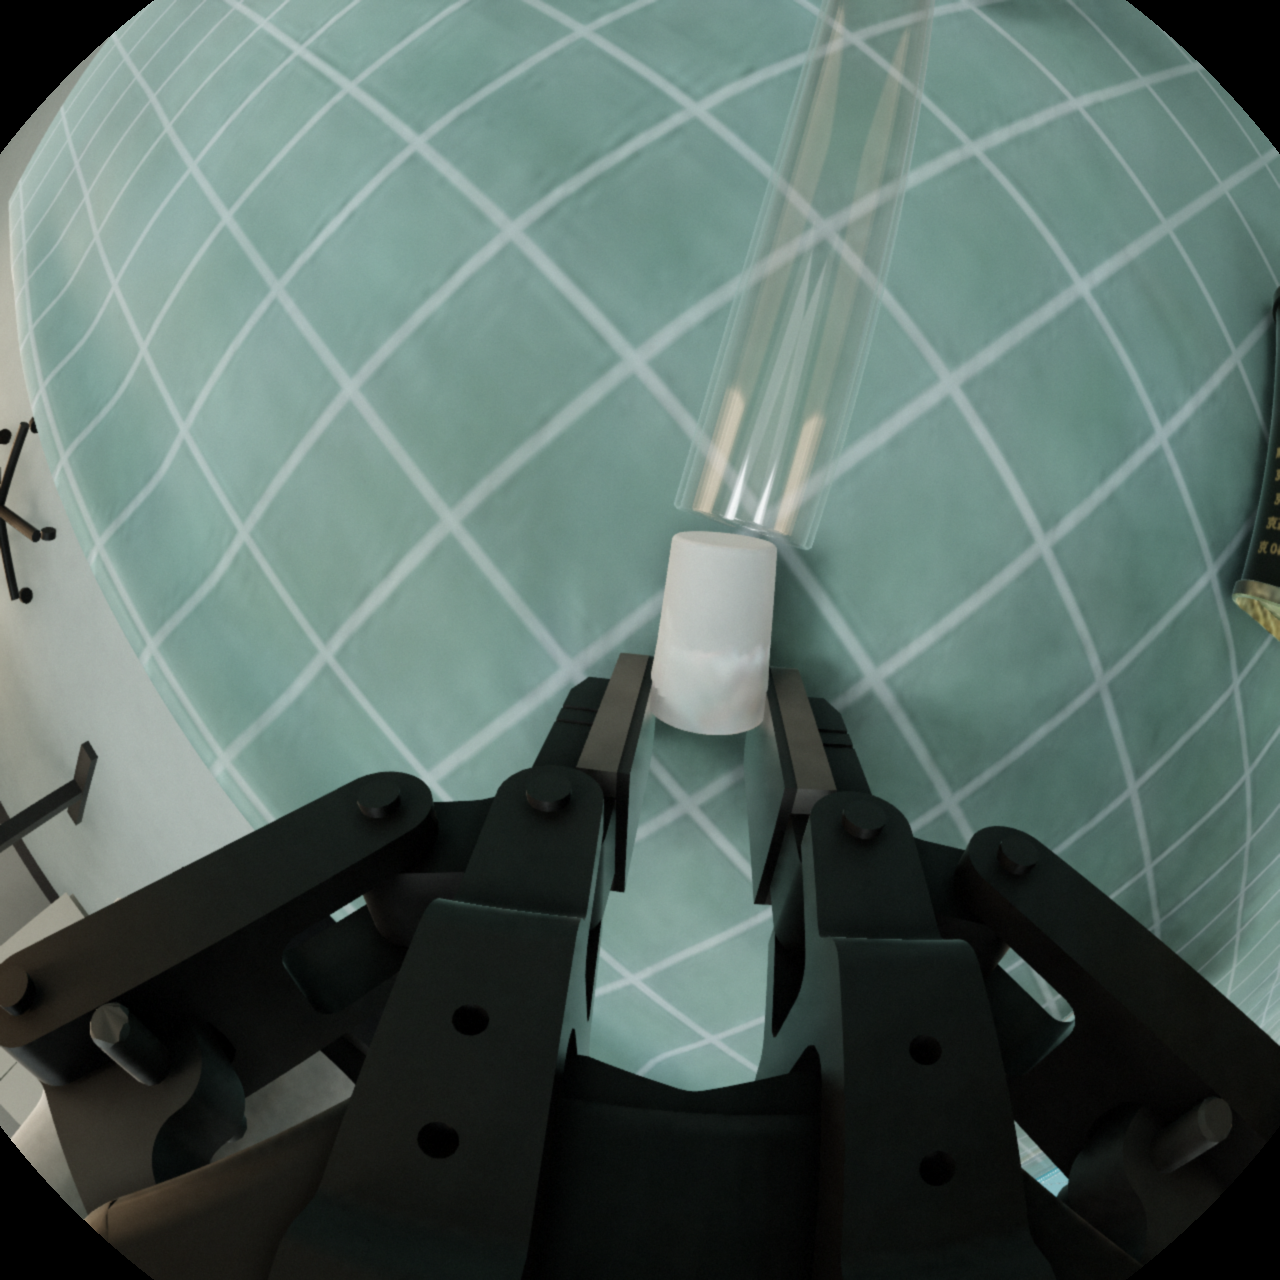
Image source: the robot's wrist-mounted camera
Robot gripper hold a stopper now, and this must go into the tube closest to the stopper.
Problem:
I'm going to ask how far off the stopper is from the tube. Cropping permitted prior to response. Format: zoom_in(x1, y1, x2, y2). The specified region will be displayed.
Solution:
zoom_in(590, 480, 880, 770)
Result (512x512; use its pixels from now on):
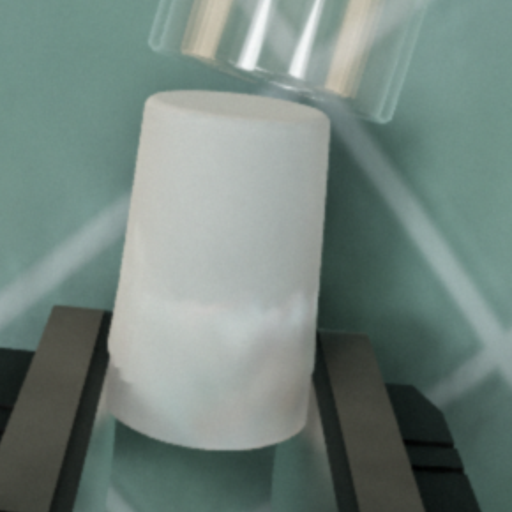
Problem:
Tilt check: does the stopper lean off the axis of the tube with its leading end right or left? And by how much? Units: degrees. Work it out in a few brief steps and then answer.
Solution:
Leading end at (238, 103)
20 mm back along its center line: (214, 323)
If it were straight, that would be at (171, 317)
The difference has a component of 43.4 px right
At about 11.09 px/mm, that's 43.4 / 11.09 = 3.9 mm
Its back end leans asin(3.9 / 20) = 11° that way, so its leading end points left
Final answer: Left, 11°
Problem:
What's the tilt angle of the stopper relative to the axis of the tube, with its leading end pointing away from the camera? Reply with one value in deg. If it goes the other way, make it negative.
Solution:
-4
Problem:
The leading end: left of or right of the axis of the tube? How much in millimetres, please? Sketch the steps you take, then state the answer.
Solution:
Leading end at (238, 103), tube at (269, 82)
Gap along the axis ≈ 2.8 mm
Pushed straight in, it lands at (248, 71)
Its miss has a component of 22.7 px left
Scale that way ≈ 12.3 px/mm
Offset = 22.7 / 12.3 = 1.8 mm
Final answer: Left, 1.8 mm
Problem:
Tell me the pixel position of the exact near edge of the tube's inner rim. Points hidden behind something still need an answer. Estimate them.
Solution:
(268, 87)
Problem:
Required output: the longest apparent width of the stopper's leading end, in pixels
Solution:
188 px
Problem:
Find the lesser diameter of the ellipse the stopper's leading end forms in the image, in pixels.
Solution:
25 px
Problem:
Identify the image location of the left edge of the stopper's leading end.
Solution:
(146, 93)
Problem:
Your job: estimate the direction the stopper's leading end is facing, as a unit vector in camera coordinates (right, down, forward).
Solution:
[0.07, -0.94, -0.32]
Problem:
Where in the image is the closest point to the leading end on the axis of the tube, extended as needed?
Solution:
(258, 116)
